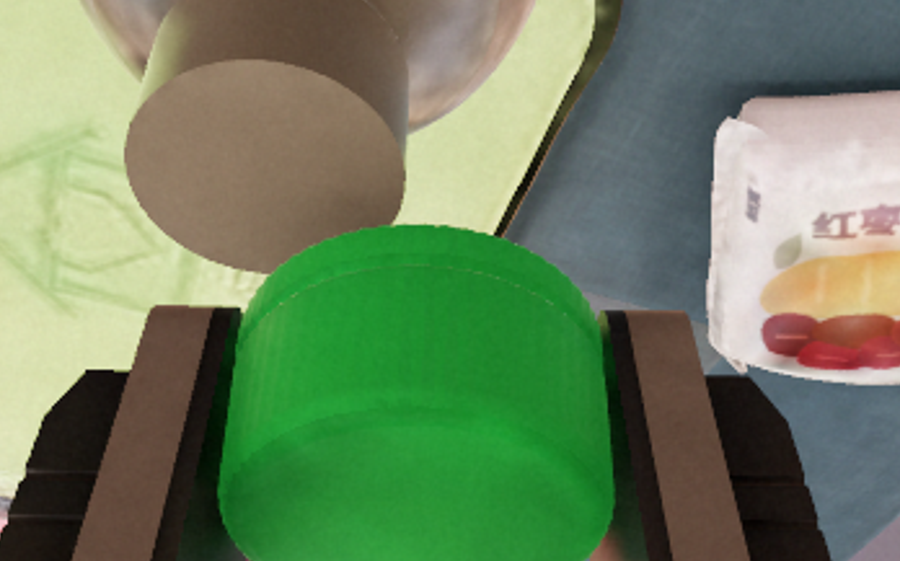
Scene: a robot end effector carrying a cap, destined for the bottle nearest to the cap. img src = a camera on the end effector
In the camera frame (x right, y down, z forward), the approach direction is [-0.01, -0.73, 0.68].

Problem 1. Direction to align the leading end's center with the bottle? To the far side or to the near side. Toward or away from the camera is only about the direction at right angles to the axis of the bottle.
near side

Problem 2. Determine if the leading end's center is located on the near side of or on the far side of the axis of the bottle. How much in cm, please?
0.3 cm to the far side

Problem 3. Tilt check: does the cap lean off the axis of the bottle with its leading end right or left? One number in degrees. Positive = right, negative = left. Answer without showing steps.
0

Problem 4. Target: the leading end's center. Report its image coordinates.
(421, 350)

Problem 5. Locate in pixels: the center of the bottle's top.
(266, 177)

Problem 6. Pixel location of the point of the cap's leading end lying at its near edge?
(444, 218)

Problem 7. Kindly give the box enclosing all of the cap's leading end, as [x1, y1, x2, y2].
[239, 218, 601, 455]

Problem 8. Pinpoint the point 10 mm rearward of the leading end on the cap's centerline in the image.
(418, 446)

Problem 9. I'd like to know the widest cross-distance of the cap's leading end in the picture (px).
362

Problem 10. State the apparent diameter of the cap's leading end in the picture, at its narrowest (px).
236

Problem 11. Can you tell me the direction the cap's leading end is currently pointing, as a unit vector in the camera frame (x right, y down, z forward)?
[0.00, -0.73, 0.68]

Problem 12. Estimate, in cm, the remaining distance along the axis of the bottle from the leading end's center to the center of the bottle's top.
1.7 cm

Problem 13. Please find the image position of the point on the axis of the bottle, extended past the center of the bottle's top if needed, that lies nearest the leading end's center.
(244, 312)

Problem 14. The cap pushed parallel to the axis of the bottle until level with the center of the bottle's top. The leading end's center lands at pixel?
(423, 216)
